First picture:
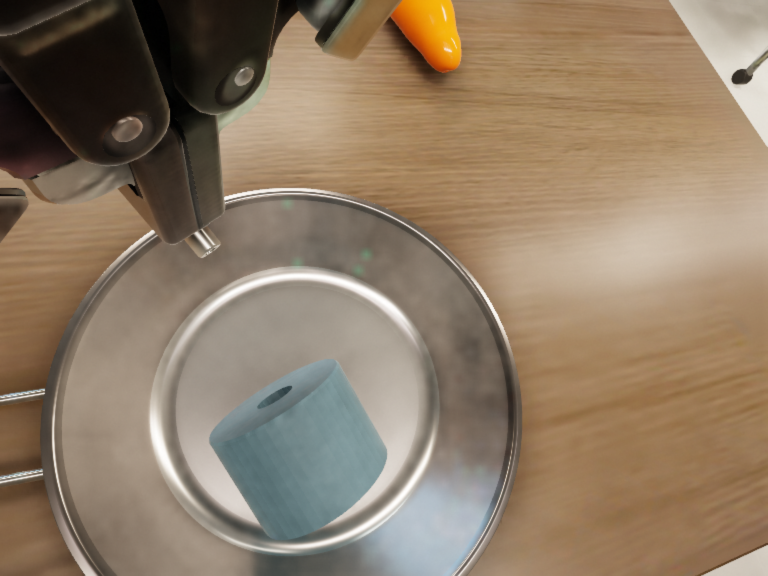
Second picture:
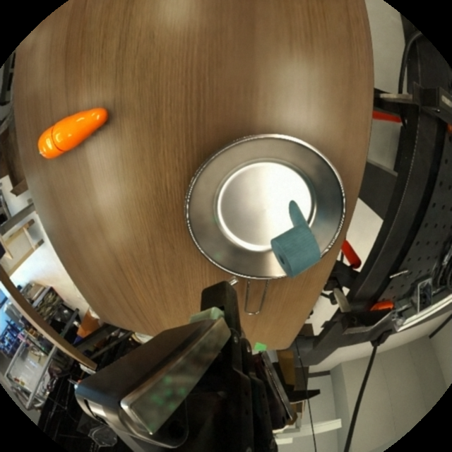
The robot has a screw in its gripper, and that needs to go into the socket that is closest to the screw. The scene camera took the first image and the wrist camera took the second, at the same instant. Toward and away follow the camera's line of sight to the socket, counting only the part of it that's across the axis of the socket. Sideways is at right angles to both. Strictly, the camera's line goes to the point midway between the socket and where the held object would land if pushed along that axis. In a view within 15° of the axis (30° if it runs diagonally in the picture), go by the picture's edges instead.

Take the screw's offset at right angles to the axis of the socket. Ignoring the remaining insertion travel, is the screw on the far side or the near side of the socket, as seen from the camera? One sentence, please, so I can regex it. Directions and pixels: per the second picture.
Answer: It is on the near side.

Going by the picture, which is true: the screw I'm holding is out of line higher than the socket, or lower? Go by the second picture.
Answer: higher

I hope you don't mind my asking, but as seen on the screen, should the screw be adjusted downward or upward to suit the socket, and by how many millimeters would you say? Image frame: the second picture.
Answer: Downward, 2.7 mm

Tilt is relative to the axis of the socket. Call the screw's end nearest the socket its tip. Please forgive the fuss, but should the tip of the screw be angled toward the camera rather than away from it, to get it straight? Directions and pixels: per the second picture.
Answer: No

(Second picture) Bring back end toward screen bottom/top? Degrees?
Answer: Toward screen top, 5°

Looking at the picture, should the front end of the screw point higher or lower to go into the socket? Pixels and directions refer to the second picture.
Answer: lower
